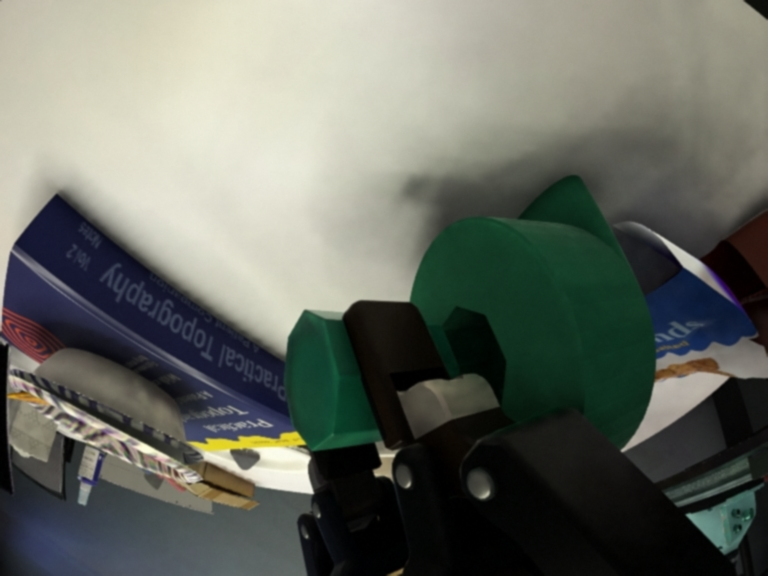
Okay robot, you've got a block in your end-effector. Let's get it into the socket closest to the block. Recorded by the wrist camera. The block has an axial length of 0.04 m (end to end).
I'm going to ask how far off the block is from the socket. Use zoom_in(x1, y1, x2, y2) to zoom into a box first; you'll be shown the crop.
zoom_in(260, 230, 600, 570)
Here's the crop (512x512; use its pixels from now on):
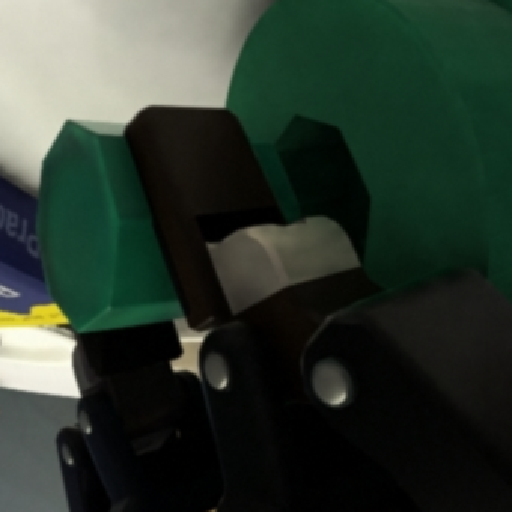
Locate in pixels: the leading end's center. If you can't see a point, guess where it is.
[236, 218]
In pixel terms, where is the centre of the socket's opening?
[311, 206]
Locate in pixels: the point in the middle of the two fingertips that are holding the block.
[132, 170]
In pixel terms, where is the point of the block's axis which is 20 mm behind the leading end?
[159, 221]
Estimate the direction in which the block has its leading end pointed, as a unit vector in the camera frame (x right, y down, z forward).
[0.83, 0.10, 0.55]
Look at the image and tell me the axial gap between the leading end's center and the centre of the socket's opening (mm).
13.1
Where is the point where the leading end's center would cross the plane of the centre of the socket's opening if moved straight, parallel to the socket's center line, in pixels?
[287, 209]
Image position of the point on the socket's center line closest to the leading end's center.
[257, 215]
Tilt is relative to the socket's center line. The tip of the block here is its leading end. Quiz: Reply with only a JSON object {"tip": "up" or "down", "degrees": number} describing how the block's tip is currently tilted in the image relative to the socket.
{"tip": "down", "degrees": 4}
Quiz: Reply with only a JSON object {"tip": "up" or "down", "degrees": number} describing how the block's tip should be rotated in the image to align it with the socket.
{"tip": "up", "degrees": 4}
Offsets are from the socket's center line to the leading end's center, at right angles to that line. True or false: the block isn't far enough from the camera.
False
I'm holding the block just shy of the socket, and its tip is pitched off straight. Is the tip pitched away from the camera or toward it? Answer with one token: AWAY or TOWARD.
AWAY
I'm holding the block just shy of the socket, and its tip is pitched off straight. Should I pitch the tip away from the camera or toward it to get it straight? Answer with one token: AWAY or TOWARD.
TOWARD
